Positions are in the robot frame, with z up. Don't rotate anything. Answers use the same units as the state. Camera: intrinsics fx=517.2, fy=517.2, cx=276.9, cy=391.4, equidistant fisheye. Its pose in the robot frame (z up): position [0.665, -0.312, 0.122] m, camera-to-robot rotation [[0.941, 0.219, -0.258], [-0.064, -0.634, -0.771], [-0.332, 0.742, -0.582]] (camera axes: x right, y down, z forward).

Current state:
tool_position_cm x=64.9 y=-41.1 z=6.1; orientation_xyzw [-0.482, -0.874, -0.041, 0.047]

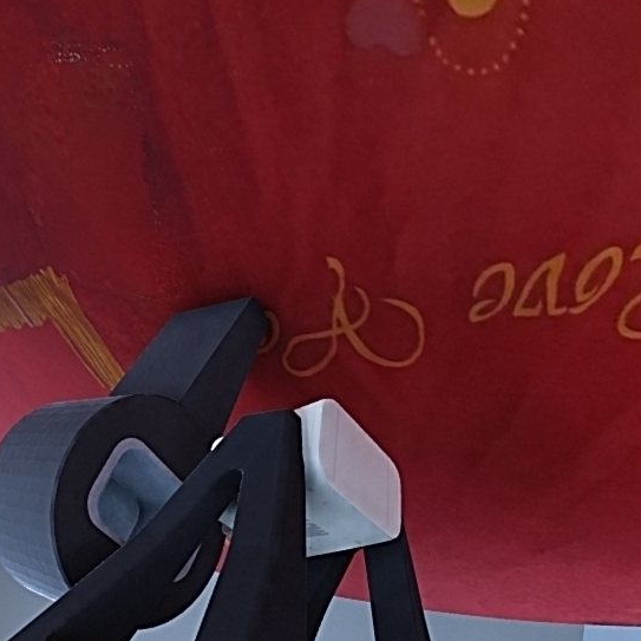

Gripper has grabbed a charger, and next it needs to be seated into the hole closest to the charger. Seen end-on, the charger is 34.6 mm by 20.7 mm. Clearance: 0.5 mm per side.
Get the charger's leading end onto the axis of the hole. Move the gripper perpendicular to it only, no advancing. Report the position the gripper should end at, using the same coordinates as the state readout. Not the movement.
x=64.6 y=-40.5 z=6.7
